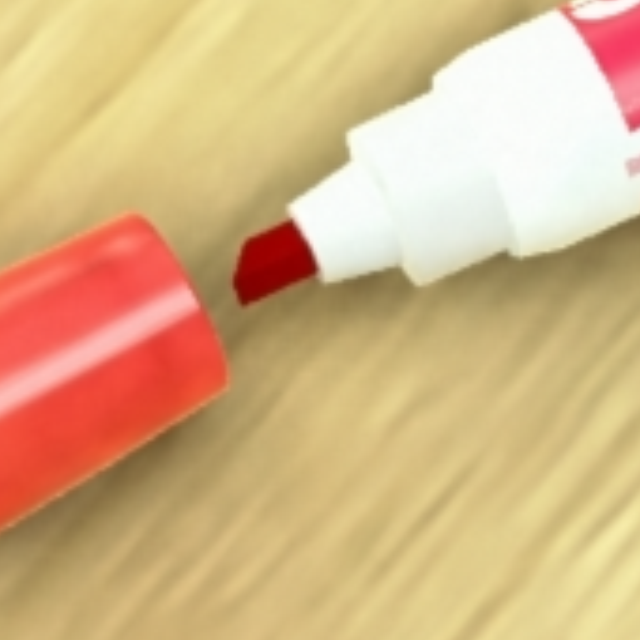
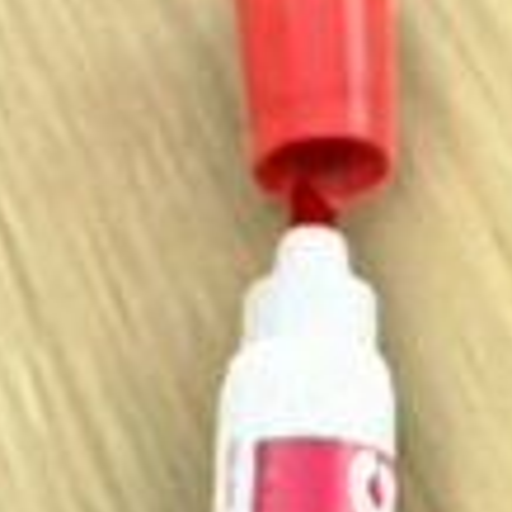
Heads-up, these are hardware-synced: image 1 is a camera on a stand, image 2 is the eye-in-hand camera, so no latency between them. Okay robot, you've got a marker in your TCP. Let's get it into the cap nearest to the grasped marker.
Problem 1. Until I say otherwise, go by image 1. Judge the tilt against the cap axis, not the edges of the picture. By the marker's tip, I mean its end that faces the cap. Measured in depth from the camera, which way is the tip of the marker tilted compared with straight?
Away from the camera

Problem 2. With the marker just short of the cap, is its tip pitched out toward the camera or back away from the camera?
Back away from the camera

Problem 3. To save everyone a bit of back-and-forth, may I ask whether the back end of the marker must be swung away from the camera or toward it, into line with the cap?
Away

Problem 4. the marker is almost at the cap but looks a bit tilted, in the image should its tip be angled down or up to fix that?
its tip should be angled down.

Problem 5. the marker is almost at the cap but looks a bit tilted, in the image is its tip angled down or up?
its tip is angled up.

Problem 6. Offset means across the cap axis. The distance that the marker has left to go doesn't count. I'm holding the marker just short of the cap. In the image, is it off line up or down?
down

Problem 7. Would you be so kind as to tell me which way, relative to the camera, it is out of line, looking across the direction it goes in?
Toward the camera

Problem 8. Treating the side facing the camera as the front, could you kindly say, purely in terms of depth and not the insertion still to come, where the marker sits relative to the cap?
In front of it

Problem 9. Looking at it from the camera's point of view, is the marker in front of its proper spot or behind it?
front
